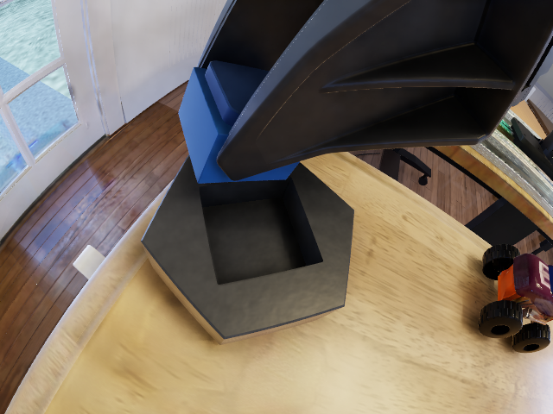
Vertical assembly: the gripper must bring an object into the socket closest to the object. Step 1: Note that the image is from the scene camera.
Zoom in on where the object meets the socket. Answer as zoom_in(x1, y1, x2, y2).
zoom_in(70, 60, 410, 400)
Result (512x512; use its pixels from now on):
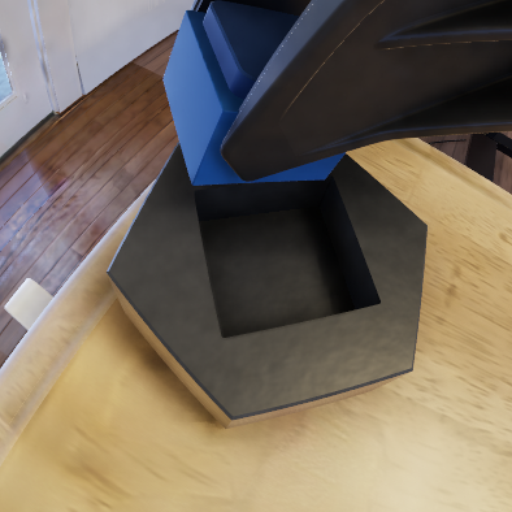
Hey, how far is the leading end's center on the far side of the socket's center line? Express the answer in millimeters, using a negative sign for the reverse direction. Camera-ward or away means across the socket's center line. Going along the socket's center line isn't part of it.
19.6
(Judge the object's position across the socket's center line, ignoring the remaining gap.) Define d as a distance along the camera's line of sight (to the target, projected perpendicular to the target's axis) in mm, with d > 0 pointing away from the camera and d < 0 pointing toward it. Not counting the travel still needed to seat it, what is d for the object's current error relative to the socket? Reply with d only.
19.6
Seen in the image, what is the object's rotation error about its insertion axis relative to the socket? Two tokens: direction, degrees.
anticlockwise 6.5
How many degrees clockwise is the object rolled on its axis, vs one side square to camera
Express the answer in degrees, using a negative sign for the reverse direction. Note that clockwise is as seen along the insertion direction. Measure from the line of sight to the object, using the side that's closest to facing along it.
-35.2
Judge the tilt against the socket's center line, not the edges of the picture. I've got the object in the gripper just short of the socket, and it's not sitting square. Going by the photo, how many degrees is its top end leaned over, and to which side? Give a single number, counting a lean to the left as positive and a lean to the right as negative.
-12.7°
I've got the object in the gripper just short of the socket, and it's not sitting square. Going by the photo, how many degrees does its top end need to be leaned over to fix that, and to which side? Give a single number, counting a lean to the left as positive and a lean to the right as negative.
12.7°
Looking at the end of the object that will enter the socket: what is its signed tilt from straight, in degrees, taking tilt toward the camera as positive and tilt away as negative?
6.8°
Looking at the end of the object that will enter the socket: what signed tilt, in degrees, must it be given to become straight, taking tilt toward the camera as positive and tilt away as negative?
-6.8°
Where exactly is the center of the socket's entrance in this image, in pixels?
x=284, y=246
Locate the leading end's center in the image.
x=241, y=127
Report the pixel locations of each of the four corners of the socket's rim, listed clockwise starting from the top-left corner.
x=193, y=189, x=332, y=175, x=382, y=304, x=221, y=338
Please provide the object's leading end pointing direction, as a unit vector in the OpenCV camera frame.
[-0.45, 0.56, 0.70]
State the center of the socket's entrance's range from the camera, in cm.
9.5 cm
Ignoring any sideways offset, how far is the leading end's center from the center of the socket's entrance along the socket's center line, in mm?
13.7 mm
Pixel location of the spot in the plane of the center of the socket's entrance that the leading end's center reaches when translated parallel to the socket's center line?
x=236, y=165
